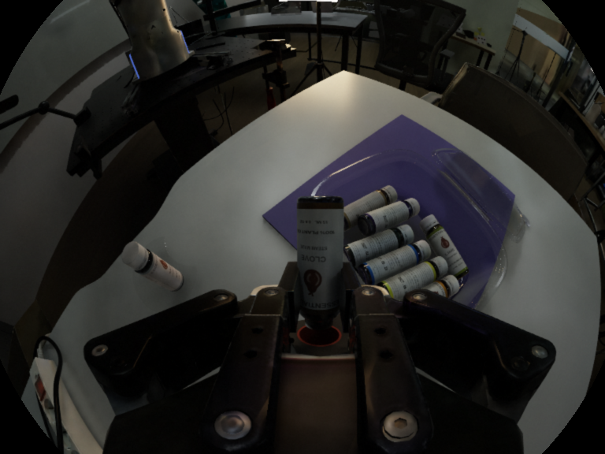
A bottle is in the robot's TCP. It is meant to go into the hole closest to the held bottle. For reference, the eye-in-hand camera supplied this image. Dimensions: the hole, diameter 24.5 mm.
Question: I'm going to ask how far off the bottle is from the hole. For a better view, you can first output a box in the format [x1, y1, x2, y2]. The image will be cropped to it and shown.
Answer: [170, 184, 440, 454]
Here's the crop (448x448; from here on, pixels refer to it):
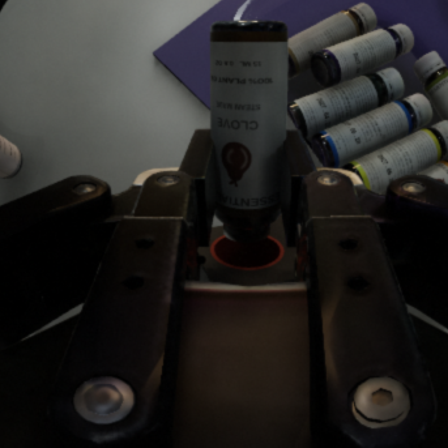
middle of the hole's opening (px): [247, 249]
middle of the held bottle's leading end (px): [246, 230]
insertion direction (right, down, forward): [-0.02, 1.00, 0.09]
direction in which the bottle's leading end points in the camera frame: [0.00, 0.99, 0.10]
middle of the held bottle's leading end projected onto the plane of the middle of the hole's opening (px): [245, 260]
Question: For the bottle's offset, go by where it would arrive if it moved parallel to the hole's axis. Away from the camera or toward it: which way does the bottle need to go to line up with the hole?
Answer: away
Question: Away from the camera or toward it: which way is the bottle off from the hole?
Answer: toward
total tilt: 1°
